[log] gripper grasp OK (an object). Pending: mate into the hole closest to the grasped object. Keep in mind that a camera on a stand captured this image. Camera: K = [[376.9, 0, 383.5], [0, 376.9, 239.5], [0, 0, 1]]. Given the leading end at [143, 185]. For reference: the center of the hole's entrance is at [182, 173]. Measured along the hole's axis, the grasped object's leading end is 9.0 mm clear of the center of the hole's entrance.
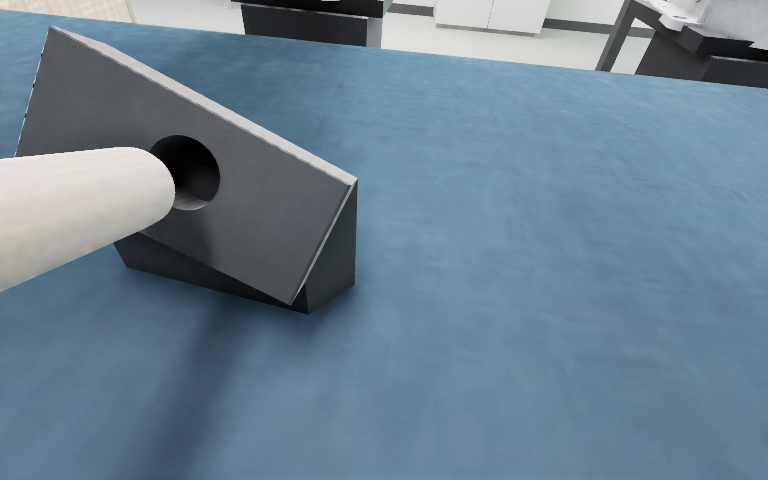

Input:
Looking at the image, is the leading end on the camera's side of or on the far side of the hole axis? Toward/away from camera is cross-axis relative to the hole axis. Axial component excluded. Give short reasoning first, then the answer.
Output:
Leading end at [143, 185], hole at [182, 173]
Gap along the axis ≈ 9.0 mm
Pushed straight in, it lands at [170, 180]
Its miss has a component of 14.1 px away from the camera
Scale that way ≈ 4.5 px/mm
Offset = 14.1 / 4.5 = 3.1 mm
Answer: far side
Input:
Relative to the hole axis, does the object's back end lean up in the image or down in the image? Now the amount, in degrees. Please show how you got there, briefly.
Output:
Leading end at [143, 185]
20 mm back along its center line: [51, 205]
If it were straight, that would be at [53, 201]
The difference has a component of 4.5 px down in the image
At about 7.43 px/mm, that's 4.5 / 7.43 = 0.6 mm
Its back end leans asin(0.6 / 20) = 2° that way, so its leading end points up in the image
Answer: down, 2°
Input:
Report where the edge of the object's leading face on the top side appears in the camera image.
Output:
[131, 148]
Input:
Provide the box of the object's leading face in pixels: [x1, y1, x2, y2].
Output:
[107, 148, 179, 220]
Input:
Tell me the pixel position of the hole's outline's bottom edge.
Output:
[193, 210]
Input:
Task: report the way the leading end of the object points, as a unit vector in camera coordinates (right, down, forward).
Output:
[0.04, -0.29, 0.96]
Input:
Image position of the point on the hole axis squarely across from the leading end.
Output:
[157, 177]
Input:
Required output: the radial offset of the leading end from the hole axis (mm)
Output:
3.3 mm
